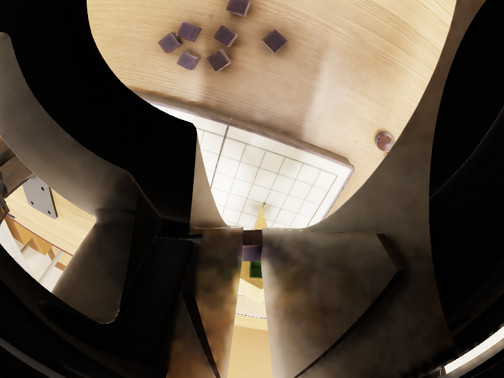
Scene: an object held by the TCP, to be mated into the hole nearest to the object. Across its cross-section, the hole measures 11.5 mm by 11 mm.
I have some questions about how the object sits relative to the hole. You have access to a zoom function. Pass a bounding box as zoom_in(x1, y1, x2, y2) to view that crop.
zoom_in(190, 210, 290, 310)
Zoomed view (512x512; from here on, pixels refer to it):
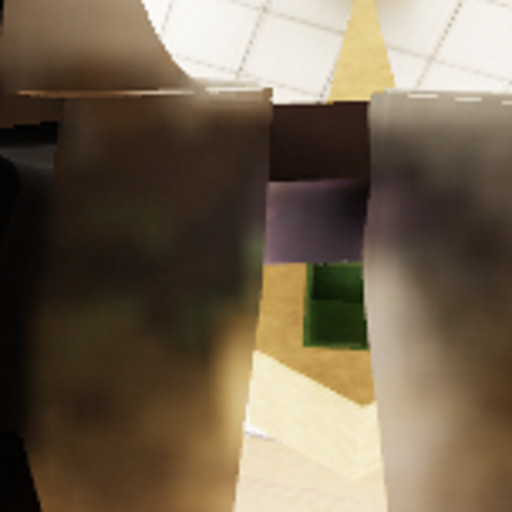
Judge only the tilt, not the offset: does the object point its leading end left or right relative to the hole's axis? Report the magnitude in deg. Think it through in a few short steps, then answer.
Leading end at (311, 223)
10 mm back along its center line: (317, 149)
If it were straight, that would be at (316, 150)
The difference has a component of 0.8 px right
At about 11.13 px/mm, that's 0.8 / 11.13 = 0.1 mm
Its back end leans asin(0.1 / 10) = 1° that way, so its leading end points left
=> 1 degree left
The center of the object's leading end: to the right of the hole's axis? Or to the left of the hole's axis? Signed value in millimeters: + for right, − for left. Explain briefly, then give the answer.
Leading end at (311, 223), hole at (364, 304)
Gap along the axis ≈ 17.0 mm
Pushed straight in, it lands at (303, 327)
Its miss has a component of 58.1 px left
Scale that way ≈ 9.36 px/mm
Offset = 58.1 / 9.36 = 6.2 mm
=> -6.2
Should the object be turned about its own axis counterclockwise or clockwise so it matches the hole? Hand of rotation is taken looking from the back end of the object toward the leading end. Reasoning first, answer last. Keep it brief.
Across its leading end, its midline runs from (254, 224) to (367, 221)
Matched to the hole, that would run from (254, 219) to (367, 226)
So it's rolled about 7° counterclockwise
=> Clockwise
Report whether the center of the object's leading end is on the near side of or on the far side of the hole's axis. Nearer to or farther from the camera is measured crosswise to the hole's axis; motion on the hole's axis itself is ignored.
Near side
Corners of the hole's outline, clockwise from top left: (312, 263), (415, 268), (418, 347), (308, 342)
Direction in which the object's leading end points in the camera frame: [-0.06, 0.85, 0.52]
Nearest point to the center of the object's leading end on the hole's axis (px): (377, 200)
